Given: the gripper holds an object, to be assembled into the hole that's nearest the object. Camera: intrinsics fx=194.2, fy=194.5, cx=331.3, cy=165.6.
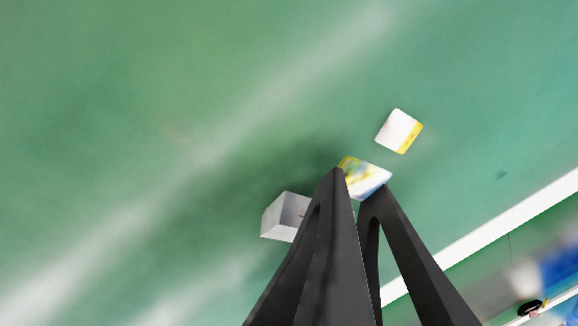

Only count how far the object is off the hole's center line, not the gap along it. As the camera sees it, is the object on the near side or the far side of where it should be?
the far side

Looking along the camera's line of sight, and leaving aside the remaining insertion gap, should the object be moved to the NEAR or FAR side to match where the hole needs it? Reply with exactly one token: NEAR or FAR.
NEAR

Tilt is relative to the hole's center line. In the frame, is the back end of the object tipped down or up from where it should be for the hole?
up

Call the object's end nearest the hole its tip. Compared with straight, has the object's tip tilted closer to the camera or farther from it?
Closer to the camera.

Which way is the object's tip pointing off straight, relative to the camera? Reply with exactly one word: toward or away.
toward

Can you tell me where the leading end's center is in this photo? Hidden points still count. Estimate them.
(342, 194)

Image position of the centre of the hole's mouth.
(319, 216)

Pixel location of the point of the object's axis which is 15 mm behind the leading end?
(361, 175)

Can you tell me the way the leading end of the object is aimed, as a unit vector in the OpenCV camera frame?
[-0.50, 0.62, 0.61]

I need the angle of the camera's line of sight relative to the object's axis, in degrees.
48.7

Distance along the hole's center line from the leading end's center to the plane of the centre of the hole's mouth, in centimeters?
2.0 cm

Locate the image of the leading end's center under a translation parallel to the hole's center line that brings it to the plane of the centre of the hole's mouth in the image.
(321, 206)

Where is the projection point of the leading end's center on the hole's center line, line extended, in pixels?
(340, 205)
